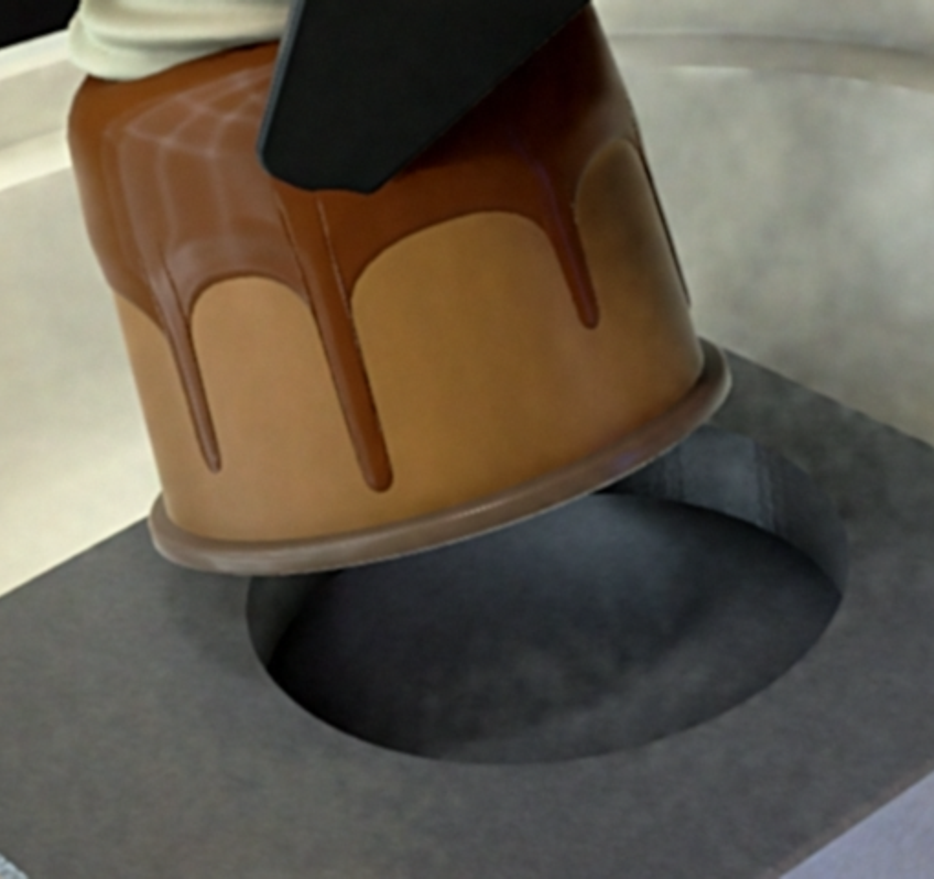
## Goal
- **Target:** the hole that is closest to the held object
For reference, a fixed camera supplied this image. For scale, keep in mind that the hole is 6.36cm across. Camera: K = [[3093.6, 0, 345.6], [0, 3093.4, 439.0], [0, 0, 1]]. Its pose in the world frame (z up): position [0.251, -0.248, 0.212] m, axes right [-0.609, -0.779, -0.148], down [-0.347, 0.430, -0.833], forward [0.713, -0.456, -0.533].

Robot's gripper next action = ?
Tilt the held object's tail end 8° to the right and 17° nearer to the camera, pivoting on its lower end. Move the held object 8.9 mm to the right and 2.3 mm nearer to the camera. Then guide it straight in.
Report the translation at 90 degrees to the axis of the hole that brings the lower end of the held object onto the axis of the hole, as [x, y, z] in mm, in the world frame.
[-7.1, -5.9, 0.0]
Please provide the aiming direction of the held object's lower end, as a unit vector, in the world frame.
[-0.31, 0.06, -0.95]
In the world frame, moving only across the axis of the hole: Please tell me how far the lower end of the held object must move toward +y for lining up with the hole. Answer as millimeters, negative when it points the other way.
-5.9
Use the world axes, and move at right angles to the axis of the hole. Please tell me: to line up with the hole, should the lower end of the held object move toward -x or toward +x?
-x
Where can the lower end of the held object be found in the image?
(441, 461)
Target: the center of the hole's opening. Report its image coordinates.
(543, 571)
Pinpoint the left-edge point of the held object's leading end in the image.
(156, 543)
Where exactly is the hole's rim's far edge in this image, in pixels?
(516, 412)
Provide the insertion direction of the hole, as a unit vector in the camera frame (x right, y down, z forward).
[0.15, 0.83, 0.53]
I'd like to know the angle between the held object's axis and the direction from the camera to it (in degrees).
74°
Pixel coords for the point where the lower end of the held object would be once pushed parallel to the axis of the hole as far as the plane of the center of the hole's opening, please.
(458, 571)
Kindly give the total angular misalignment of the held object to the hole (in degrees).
19°
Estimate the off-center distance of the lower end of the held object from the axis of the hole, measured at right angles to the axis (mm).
9.2 mm
